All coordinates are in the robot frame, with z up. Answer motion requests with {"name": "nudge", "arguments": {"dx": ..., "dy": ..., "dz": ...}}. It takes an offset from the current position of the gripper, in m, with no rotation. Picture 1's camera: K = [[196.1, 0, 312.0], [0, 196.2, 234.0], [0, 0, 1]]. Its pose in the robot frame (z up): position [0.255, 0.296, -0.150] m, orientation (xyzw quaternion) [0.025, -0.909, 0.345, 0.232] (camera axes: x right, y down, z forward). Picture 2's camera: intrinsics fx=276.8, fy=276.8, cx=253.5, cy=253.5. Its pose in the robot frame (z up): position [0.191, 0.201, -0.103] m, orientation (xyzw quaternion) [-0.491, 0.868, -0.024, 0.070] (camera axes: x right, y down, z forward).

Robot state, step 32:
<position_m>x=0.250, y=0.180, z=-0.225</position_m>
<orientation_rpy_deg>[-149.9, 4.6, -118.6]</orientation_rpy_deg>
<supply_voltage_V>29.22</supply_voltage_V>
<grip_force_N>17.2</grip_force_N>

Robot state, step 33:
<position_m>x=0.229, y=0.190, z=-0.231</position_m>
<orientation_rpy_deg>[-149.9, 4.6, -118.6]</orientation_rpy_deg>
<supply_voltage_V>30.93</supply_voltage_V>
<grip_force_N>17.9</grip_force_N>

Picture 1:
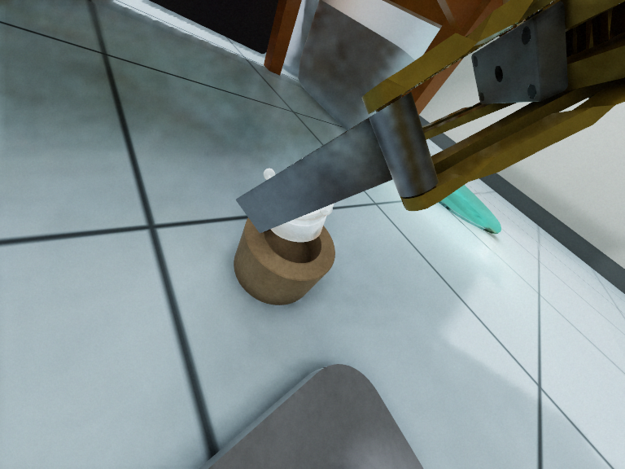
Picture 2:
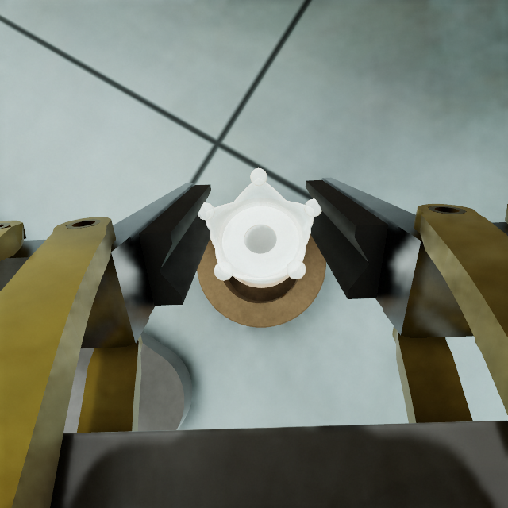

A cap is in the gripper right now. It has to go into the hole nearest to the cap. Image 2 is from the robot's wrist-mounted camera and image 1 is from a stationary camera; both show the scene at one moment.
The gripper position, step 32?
x=0.250, y=0.180, z=-0.225
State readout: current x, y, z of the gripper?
x=0.229, y=0.190, z=-0.231
